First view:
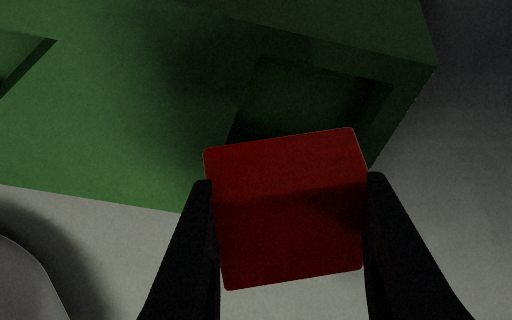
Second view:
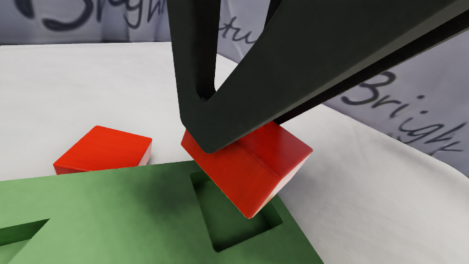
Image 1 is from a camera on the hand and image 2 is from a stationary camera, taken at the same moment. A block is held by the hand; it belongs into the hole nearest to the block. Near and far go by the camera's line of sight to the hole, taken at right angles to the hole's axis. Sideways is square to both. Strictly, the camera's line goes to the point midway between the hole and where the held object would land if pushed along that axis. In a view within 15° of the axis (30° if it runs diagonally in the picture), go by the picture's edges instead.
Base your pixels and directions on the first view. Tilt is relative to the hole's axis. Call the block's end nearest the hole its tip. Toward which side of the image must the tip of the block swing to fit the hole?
Right
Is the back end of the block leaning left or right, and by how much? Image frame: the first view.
Right, 8°
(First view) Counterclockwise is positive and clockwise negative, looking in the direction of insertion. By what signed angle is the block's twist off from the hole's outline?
+20°
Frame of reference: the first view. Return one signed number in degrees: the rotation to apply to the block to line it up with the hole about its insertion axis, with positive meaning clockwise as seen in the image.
20
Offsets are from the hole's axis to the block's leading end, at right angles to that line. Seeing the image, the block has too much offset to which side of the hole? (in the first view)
The left
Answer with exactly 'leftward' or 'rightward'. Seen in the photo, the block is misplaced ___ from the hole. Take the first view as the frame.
leftward
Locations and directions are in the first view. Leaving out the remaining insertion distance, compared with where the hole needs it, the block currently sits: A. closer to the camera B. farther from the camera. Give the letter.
A
